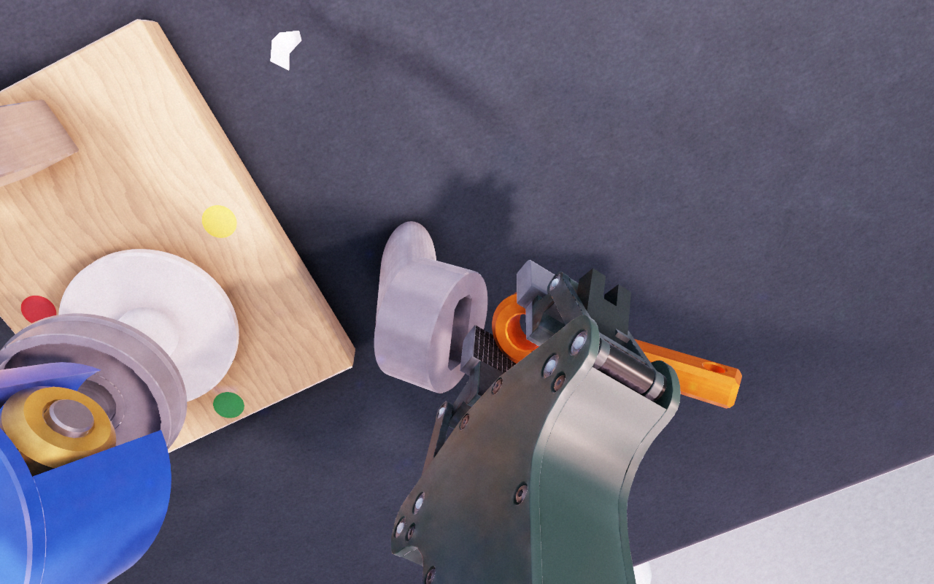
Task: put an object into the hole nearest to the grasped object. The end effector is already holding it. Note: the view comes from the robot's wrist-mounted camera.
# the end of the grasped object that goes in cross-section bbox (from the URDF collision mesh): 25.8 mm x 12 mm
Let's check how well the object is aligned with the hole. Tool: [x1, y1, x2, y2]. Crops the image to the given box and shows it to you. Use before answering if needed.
[420, 130, 820, 530]
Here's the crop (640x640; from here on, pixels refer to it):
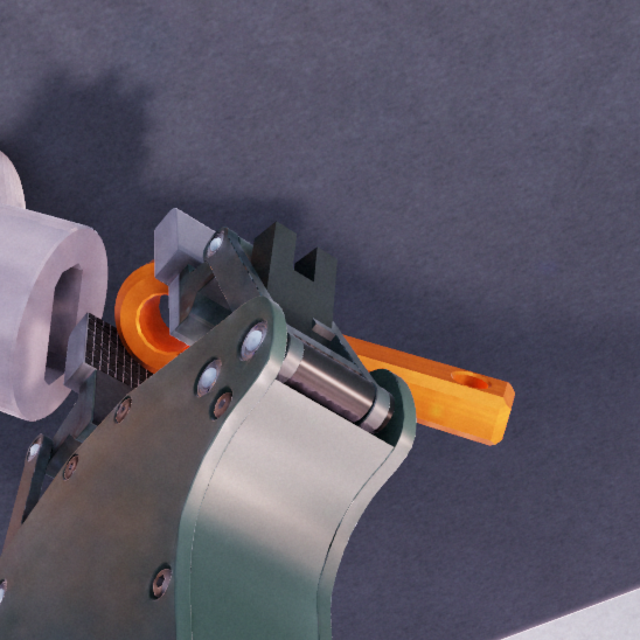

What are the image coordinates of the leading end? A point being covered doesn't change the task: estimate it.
(122, 300)

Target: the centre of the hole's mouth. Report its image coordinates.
(63, 324)

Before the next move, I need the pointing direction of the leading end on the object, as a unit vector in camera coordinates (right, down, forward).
[-0.88, -0.25, 0.41]

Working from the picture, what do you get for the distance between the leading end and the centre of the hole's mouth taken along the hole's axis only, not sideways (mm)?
9.8

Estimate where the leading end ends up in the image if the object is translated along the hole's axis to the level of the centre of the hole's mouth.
(82, 288)

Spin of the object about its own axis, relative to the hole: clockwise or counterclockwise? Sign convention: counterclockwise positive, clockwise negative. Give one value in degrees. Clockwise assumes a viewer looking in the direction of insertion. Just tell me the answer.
-1.9

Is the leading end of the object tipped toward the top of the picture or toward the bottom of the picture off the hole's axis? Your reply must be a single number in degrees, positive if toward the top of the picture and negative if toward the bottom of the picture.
-0.1

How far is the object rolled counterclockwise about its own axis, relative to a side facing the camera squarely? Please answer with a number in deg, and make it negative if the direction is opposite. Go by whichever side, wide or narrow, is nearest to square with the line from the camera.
22.1

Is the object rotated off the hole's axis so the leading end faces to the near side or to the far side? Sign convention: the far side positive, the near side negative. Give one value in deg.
0.9

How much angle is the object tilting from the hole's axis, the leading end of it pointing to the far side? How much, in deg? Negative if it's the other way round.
0.9

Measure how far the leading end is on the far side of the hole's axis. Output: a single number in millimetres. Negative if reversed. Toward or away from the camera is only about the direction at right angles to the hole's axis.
4.3
